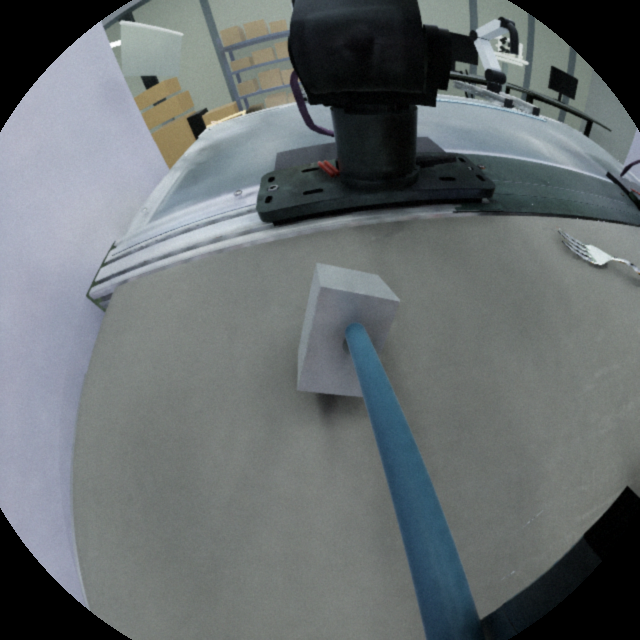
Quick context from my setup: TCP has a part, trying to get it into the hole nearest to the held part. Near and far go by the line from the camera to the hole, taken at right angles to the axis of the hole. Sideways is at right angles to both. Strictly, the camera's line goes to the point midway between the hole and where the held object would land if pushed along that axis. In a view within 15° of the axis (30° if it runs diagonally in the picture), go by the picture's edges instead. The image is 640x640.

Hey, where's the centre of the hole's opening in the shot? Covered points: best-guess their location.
[355, 344]
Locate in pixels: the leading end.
[354, 330]
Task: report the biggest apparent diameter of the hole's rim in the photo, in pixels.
28 px
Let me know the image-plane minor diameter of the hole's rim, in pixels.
23 px
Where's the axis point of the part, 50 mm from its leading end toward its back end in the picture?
[403, 466]
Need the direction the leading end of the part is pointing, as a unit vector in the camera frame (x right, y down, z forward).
[-0.05, -0.39, 0.92]
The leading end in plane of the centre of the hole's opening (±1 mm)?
Yes
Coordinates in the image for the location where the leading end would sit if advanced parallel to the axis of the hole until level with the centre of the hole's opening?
[354, 330]
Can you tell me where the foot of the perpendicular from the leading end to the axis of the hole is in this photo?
[356, 345]
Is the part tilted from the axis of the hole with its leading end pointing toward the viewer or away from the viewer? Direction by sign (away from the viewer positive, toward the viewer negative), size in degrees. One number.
4
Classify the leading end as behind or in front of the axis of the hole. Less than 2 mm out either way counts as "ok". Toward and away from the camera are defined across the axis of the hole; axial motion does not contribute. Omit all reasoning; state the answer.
In front
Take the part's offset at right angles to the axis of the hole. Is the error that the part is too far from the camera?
No
